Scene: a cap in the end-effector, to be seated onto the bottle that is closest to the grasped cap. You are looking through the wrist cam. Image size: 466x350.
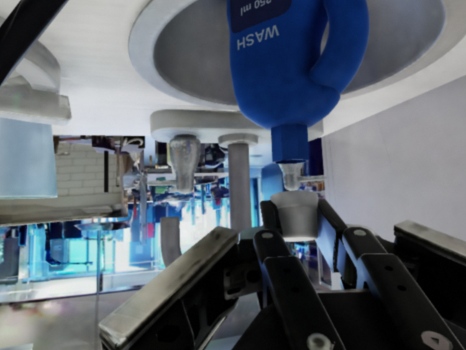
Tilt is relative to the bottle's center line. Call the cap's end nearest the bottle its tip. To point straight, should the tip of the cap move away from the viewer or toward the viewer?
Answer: toward
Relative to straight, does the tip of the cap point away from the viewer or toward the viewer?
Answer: away
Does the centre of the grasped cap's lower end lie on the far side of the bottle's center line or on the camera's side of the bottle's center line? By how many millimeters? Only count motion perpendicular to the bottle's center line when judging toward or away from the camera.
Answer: Can't tell exactly from this view: somewhere between 10 mm to the camera's side and 8 mm to the far side. A closer look or another angle would help.
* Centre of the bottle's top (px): [290, 162]
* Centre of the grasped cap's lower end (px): [293, 196]
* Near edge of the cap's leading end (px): [293, 190]
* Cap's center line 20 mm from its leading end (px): [296, 233]
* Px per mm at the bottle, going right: 1.9
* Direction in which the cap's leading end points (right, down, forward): [-0.01, -0.94, 0.33]
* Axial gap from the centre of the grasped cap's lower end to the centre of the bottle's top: 18 mm
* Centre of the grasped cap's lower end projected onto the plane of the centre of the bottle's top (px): [291, 163]
